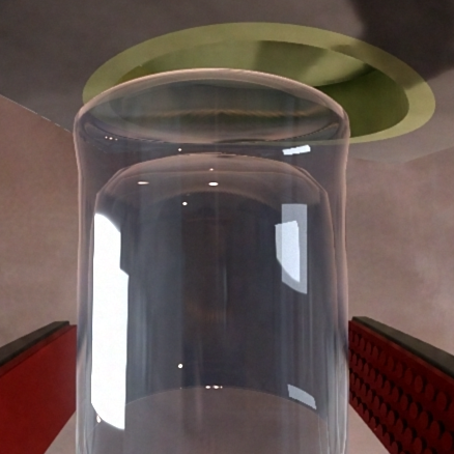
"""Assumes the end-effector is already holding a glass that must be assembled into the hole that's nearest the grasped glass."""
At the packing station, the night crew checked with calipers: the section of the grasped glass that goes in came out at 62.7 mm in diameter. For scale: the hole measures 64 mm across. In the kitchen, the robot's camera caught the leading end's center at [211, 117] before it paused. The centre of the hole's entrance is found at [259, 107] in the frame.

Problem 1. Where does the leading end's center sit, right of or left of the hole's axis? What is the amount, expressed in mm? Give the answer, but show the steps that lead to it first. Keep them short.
Leading end at [211, 117], hole at [259, 107]
Gap along the axis ≈ 0.7 mm
Pushed straight in, it lands at [211, 114]
Its miss has a component of 47.2 px left
Scale that way ≈ 4.45 px/mm
Offset = 47.2 / 4.45 = 10.6 mm
=> left, 10.6 mm
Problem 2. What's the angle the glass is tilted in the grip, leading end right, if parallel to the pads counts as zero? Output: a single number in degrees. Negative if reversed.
1
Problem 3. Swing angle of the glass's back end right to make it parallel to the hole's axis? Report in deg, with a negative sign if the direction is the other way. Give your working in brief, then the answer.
Leading end at [211, 117]
50 mm back along its center line: [212, 321]
If it were straight, that would be at [210, 321]
The difference has a component of 1.5 px right
At about 4.08 px/mm, that's 1.5 / 4.08 = 0.4 mm
Its back end leans asin(0.4 / 50) = 0° that way
=> 0
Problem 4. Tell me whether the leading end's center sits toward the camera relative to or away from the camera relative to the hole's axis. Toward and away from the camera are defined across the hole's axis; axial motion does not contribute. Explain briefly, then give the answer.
Leading end at [211, 117], hole at [259, 107]
Gap along the axis ≈ 0.7 mm
Pushed straight in, it lands at [211, 114]
Its miss has a component of 7.8 px away from the camera
Scale that way ≈ 1.33 px/mm
Offset = 7.8 / 1.33 = 5.9 mm
=> away
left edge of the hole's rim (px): [115, 113]
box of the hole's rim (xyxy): [109, 40, 408, 141]
